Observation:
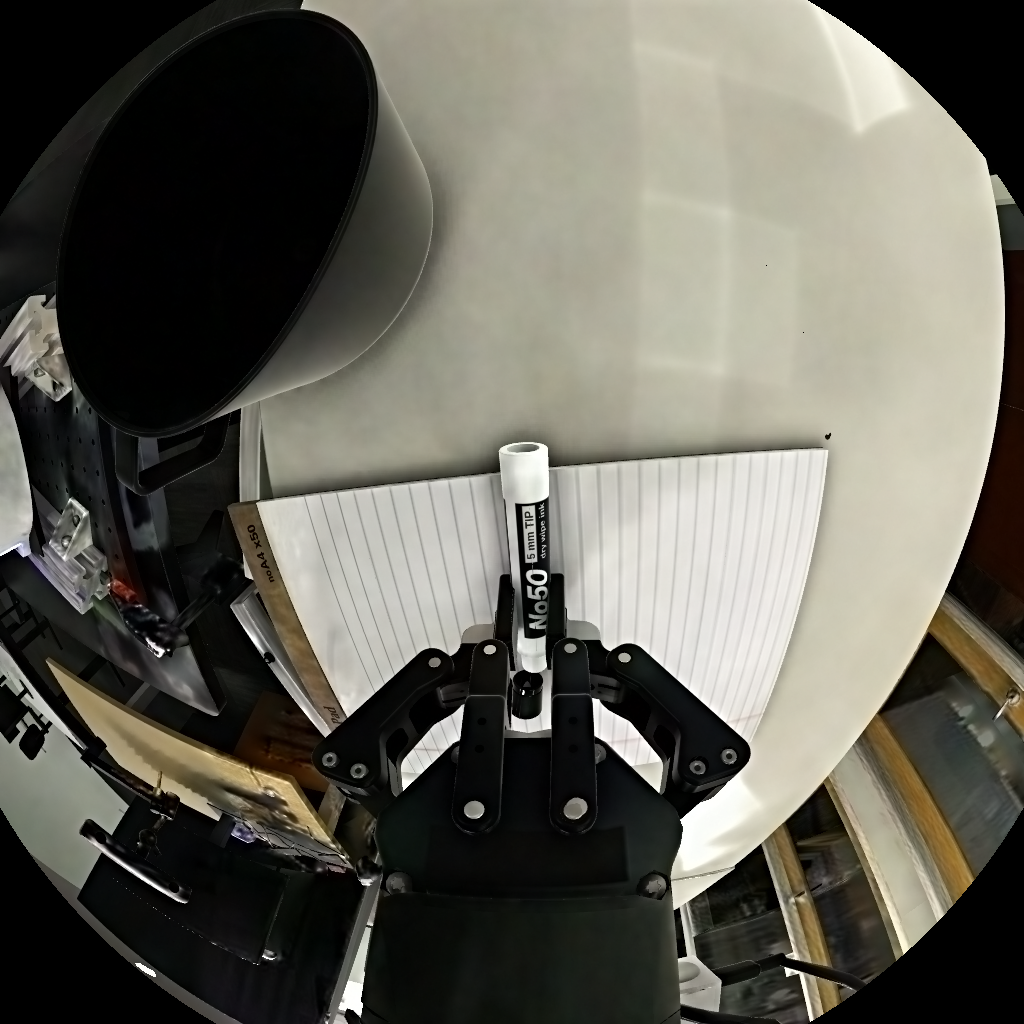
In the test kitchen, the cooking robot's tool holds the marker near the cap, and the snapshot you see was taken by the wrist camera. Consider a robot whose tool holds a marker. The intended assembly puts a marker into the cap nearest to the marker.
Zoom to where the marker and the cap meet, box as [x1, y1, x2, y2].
[470, 580, 610, 720]
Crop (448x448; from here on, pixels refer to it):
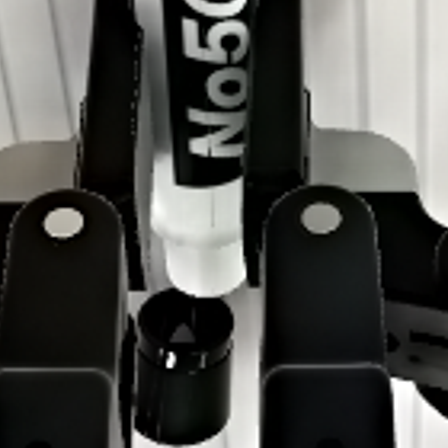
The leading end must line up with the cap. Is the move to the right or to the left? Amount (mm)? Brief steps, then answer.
Leading end at (207, 268), cap at (185, 318)
Gap along the axis ≈ 12.9 mm
Pushed straight in, it lands at (201, 326)
Its miss has a component of 16.5 px to the right
Scale that way ≈ 6.34 px/mm
Offset = 16.5 / 6.34 = 2.6 mm
Answer: Left, 2.6 mm
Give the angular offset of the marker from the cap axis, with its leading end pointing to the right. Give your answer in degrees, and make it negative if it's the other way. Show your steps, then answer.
Leading end at (207, 268)
30 mm back along its center line: (200, 118)
If it were straight, that would be at (221, 113)
The difference has a component of 21.5 px to the left
At about 7.24 px/mm, that's 21.5 / 7.24 = 3.0 mm
Its tail end leans asin(3.0 / 30) = 6° that way, so its leading end points to the right
Answer: 6
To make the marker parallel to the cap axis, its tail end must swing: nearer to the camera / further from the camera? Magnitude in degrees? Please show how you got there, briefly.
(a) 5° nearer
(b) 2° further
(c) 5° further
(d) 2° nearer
Leading end at (207, 268)
30 mm back along its center line: (200, 118)
If it were straight, that would be at (221, 113)
The difference has a component of 5.0 px nearer to the camera
At about 4.31 px/mm, that's 5.0 / 4.31 = 1.2 mm
Its tail end leans asin(1.2 / 30) = 2° that way, so its leading end points further from the camera
Answer: b
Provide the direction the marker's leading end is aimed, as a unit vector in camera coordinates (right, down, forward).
[0.07, 0.91, 0.41]
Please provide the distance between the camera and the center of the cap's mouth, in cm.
21.2 cm
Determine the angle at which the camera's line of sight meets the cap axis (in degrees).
44°
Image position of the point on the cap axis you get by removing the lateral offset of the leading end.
(190, 261)
